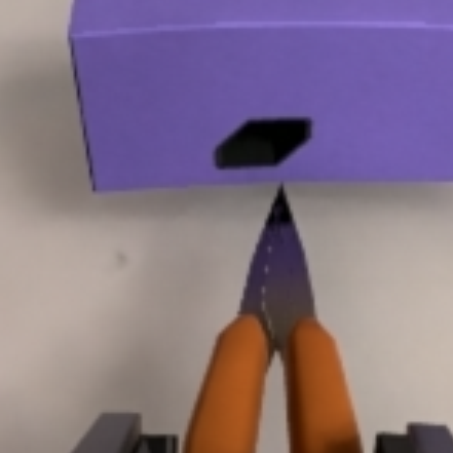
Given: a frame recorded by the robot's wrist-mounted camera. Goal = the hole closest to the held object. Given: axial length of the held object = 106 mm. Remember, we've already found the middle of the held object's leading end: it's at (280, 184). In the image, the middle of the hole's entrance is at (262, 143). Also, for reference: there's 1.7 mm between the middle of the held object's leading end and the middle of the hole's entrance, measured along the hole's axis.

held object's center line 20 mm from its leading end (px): (277, 293)
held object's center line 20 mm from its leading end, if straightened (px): (295, 292)
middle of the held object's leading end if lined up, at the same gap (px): (263, 151)
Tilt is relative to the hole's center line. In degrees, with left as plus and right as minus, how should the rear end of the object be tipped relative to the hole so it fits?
-6°
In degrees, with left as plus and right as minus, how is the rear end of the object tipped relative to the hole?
+6°
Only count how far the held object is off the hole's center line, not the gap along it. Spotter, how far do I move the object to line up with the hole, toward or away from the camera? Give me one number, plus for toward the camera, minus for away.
+6.0 mm
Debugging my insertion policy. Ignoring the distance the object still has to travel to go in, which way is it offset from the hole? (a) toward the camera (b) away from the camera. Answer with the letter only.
b
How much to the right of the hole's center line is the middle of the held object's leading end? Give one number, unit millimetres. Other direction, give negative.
+1.5
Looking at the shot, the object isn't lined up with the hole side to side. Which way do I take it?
Left
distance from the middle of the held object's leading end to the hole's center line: 6.2 mm
